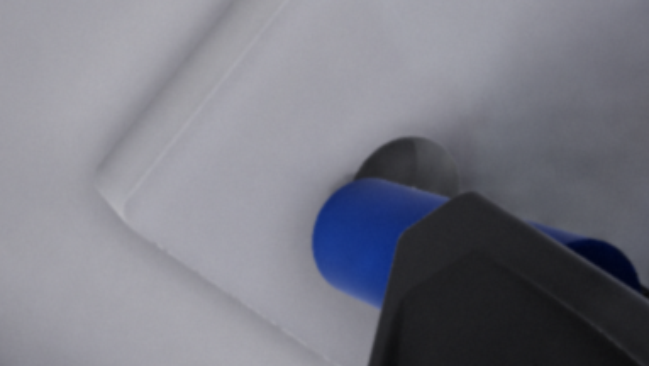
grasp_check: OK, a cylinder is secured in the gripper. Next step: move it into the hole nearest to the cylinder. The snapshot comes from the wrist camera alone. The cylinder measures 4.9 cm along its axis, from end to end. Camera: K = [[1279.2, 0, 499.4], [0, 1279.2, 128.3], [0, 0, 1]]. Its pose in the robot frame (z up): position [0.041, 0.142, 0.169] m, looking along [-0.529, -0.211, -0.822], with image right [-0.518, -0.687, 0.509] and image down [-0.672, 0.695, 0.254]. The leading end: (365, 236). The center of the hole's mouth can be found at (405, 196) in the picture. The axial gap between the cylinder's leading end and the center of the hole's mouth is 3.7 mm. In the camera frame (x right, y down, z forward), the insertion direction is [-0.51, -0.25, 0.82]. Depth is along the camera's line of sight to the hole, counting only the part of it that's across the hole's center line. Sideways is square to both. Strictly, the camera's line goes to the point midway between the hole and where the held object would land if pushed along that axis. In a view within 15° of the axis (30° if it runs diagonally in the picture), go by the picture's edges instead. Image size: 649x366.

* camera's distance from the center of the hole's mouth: 17.7 cm
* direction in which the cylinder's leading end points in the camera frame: [-0.54, -0.10, 0.84]
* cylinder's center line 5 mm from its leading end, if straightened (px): (381, 249)
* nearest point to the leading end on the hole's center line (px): (417, 204)
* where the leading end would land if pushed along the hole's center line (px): (353, 227)

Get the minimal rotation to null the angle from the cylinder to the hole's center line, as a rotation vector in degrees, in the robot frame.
[-7, -6, 0]

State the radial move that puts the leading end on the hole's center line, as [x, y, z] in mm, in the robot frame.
[-2.4, -8.1, 0.0]

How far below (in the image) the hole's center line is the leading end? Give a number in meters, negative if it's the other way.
0.0076

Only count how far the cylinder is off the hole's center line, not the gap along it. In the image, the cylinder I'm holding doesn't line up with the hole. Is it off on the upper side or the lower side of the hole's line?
lower

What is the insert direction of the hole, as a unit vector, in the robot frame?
[0.00, 0.00, -1.00]

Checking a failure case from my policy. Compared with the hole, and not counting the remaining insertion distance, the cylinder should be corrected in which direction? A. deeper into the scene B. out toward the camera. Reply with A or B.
A

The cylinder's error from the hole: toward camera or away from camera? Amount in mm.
Toward camera, 3.9 mm.

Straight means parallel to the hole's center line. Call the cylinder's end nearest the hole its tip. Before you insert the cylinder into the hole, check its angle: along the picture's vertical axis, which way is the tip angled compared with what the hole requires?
Down

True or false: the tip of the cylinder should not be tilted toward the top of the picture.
False

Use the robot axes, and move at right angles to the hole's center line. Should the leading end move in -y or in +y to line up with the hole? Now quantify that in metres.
-y, 0.0081 m
